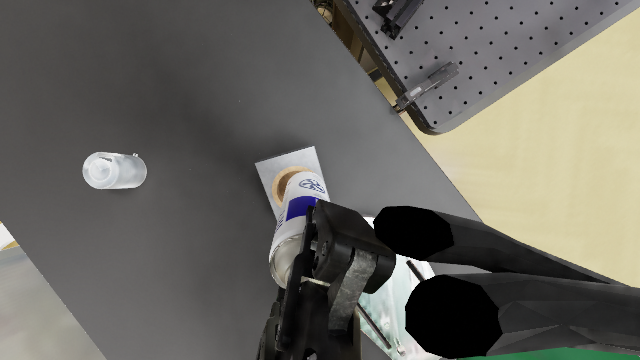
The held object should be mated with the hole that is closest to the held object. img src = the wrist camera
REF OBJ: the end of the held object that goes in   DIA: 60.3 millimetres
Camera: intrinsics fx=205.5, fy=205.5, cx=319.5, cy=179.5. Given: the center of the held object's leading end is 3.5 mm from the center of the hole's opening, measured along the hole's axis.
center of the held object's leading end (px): (305, 189)
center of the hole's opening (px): (297, 190)
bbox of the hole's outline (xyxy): [276, 170, 317, 209]
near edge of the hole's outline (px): (298, 170)
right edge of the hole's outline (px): (317, 192)
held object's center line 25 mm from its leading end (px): (306, 195)
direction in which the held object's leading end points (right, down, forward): [-0.07, -0.32, 0.95]
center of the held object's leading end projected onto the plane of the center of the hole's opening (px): (305, 188)
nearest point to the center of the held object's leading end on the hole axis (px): (297, 191)
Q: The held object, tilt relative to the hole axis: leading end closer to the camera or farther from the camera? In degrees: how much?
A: 1° closer
